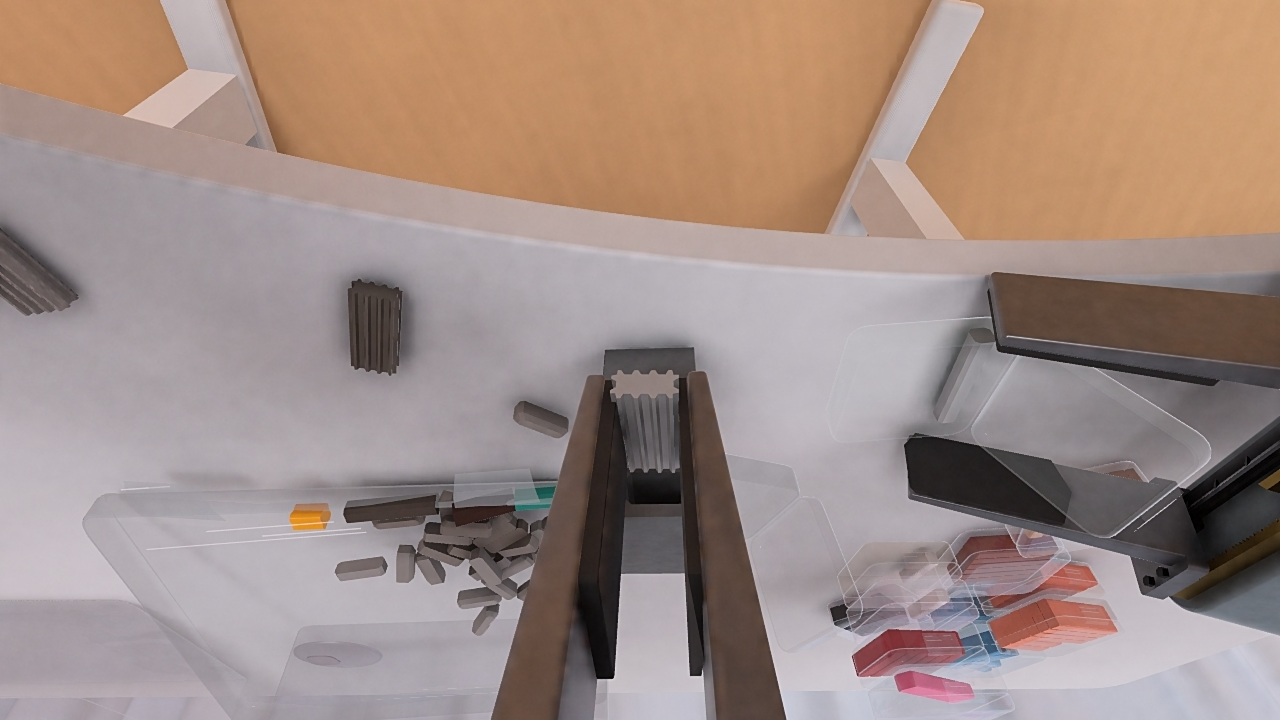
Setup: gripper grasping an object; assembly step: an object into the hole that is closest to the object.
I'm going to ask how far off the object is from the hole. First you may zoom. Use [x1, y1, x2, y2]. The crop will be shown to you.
[520, 320, 750, 550]
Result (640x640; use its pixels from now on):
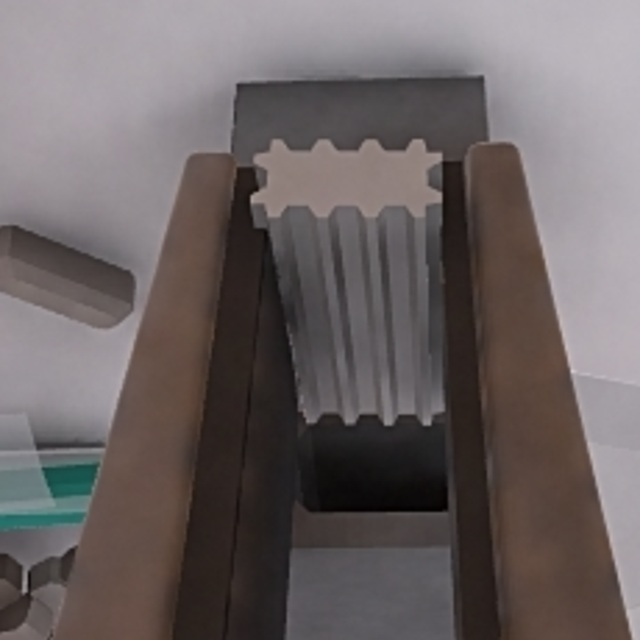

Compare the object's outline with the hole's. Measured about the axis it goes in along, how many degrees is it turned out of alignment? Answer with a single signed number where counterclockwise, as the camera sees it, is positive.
-2.1 degrees

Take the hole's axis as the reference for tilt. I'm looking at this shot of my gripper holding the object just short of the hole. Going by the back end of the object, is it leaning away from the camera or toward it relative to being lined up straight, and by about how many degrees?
Toward the camera, 7.1°

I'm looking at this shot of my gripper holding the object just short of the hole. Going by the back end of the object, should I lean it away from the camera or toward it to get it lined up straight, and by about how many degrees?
Away from the camera, 7.1°

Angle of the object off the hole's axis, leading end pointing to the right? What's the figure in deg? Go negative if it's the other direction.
1.0

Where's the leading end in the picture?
(369, 389)

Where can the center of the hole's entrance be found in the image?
(379, 467)

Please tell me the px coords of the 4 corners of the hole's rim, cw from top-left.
(295, 424), (463, 422), (467, 511), (292, 513)

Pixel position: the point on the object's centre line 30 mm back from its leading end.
(351, 220)

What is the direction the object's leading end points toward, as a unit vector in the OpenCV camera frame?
[0.06, 0.59, 0.81]

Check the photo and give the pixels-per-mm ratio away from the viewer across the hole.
8.9

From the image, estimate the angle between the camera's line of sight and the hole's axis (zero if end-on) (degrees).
30.0°

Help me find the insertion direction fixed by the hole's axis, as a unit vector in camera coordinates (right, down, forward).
[0.05, 0.68, 0.73]

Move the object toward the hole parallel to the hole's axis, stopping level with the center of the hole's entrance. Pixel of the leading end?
(374, 467)

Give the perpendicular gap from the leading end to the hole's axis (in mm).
1 mm

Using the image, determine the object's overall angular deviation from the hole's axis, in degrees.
7.2°
